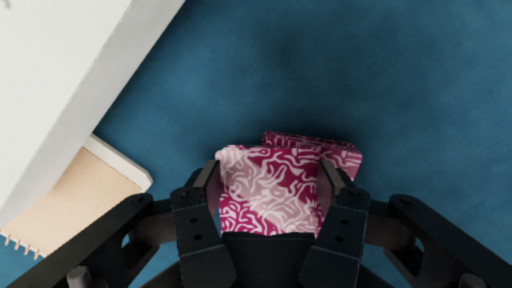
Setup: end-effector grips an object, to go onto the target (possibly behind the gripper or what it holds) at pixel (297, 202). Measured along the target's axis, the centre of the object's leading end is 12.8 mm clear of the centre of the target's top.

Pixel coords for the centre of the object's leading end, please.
x=270, y=214
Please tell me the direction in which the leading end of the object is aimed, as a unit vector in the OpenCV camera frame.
[0.05, -0.22, 0.97]
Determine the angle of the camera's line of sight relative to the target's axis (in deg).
41
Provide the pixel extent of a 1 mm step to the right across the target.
1.5
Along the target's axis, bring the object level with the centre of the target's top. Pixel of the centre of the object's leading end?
x=271, y=200
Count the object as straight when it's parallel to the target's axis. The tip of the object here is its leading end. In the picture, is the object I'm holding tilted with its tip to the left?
Yes
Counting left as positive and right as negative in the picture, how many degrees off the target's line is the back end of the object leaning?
-3°
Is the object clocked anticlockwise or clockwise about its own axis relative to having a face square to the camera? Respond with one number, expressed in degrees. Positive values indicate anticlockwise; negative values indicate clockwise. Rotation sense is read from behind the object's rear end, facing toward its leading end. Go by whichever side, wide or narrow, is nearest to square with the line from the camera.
-2
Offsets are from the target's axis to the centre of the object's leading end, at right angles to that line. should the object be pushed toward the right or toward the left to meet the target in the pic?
toward the right
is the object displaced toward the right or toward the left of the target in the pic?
toward the left
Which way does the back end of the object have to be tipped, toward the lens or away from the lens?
Away from the lens
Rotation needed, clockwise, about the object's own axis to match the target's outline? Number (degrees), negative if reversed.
10
